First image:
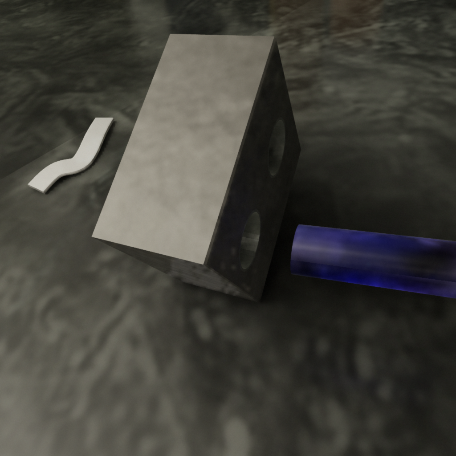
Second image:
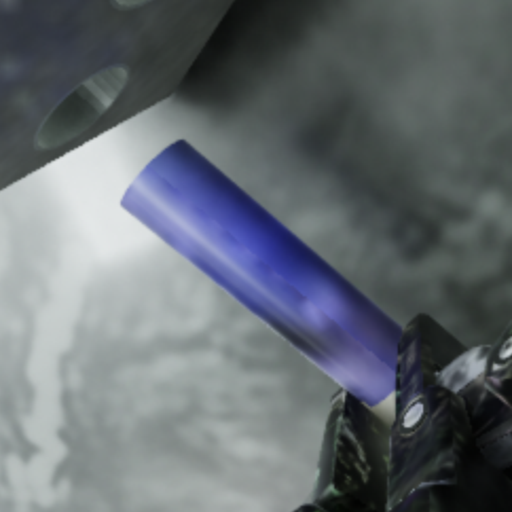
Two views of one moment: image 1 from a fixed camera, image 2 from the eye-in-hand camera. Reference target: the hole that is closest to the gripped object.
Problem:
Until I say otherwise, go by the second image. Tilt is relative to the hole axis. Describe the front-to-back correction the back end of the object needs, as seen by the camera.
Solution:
Leaning away from the camera

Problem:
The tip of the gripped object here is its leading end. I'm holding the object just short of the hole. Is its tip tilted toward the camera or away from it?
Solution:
Away from the camera.

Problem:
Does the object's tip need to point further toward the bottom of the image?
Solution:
No

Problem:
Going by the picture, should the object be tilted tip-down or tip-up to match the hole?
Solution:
tip-up
